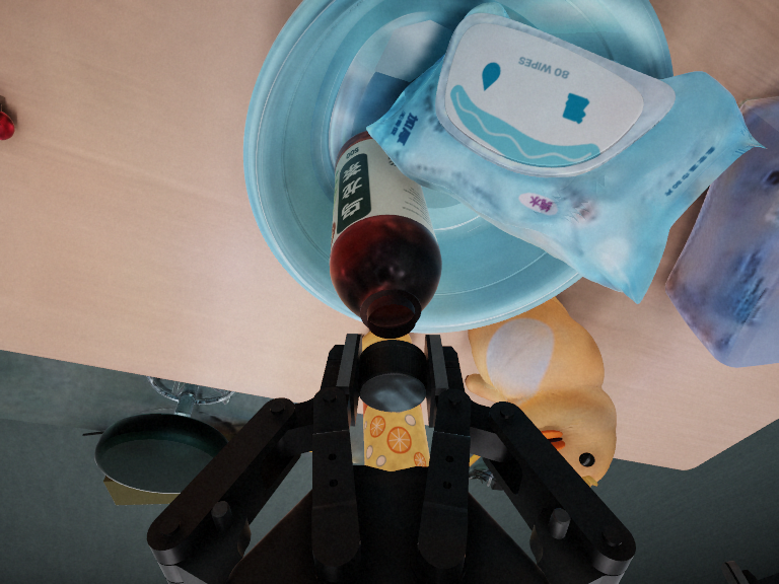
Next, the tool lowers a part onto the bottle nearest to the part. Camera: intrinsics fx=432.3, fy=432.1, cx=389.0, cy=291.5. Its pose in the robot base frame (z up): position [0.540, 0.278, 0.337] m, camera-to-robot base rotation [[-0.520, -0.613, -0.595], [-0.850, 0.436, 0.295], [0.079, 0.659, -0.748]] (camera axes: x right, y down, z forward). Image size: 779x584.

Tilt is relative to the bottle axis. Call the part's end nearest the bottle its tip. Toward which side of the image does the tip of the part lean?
Right
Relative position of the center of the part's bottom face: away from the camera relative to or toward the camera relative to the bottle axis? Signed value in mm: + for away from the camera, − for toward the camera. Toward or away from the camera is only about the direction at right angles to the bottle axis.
-1.8
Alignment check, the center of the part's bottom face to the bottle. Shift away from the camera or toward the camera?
away
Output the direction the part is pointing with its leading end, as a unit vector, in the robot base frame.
[-0.04, -0.08, -1.00]
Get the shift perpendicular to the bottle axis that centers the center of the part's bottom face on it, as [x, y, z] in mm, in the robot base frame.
[-2.4, -0.7, 0.0]
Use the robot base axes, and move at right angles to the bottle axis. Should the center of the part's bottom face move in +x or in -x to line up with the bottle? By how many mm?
-x, 2.4 mm
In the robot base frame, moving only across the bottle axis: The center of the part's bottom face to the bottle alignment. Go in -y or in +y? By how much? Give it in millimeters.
-y, 0.7 mm
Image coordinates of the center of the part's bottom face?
(392, 361)
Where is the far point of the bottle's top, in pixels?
(393, 334)
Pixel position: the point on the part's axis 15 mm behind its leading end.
(392, 389)
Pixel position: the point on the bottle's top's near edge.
(388, 289)
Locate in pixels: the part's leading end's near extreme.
(390, 339)
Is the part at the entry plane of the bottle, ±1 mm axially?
no
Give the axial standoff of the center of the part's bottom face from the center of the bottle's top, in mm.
33.7 mm
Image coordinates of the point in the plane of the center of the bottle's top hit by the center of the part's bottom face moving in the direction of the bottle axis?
(387, 310)
